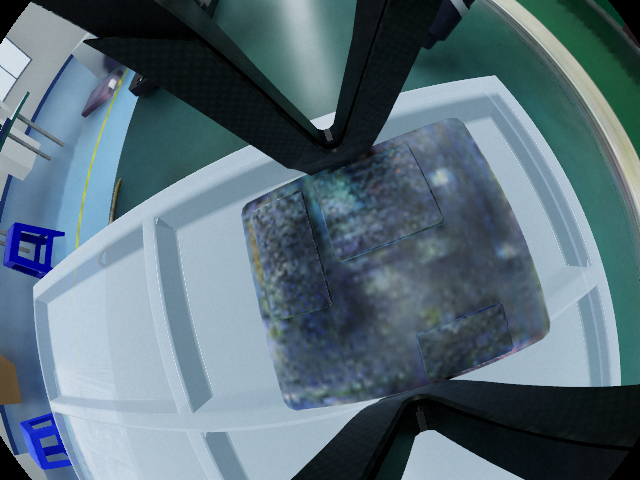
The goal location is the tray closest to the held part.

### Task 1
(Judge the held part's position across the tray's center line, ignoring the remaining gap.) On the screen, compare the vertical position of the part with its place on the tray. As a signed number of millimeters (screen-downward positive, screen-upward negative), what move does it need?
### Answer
-12 mm
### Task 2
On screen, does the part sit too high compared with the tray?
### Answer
No
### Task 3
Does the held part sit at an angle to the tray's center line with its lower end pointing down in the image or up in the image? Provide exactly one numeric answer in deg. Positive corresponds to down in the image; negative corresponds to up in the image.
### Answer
-1
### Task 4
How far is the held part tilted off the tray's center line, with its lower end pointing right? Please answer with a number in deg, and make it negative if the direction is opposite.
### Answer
+10
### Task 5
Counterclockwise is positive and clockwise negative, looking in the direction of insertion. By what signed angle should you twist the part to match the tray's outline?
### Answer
+2°
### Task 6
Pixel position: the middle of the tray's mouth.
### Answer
(371,240)
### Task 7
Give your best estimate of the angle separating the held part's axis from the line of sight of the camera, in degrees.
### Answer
9
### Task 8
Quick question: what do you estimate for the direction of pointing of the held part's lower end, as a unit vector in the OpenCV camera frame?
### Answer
[0.35, 0.21, 0.91]
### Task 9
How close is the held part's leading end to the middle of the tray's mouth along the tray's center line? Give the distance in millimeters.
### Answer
Hard to tell from nearly end-on: roughly 22 to 33 mm. A side view would settle it.
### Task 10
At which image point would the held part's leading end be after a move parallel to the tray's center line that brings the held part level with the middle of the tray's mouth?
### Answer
(378,275)
